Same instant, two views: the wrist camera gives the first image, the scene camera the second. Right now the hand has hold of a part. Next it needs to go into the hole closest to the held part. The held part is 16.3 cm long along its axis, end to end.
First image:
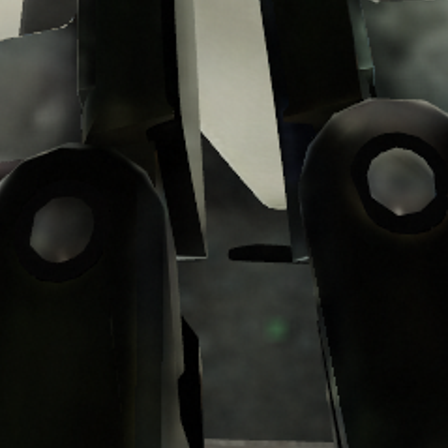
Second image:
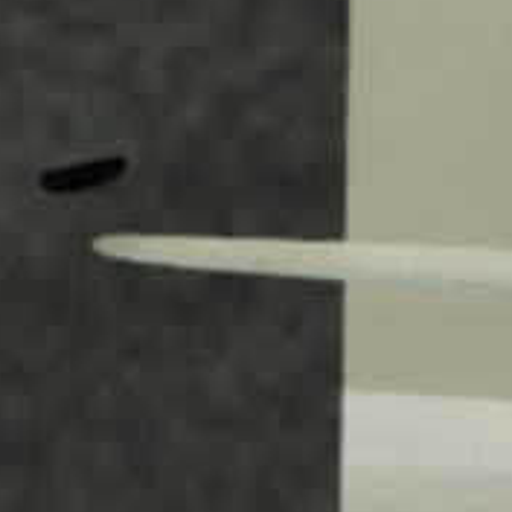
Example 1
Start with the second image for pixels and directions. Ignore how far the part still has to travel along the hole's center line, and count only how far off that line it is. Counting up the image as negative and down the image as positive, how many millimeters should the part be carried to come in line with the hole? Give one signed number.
-5 mm

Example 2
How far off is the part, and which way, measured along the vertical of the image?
5 mm toward the bottom

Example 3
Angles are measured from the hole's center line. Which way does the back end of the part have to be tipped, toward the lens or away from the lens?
Toward the lens

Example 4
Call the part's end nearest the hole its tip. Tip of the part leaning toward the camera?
Yes

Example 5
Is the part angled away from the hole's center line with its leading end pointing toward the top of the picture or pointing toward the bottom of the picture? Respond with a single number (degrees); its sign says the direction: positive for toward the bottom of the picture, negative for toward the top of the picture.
4
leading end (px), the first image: (283, 207)
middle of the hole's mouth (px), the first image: (269, 253)
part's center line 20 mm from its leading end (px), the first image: (272, 143)
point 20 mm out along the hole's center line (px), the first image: (289, 189)
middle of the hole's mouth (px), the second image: (83, 177)
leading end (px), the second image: (94, 241)
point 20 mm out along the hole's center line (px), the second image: (253, 212)
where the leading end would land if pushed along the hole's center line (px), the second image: (70, 236)
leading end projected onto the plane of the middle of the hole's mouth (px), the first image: (281, 216)
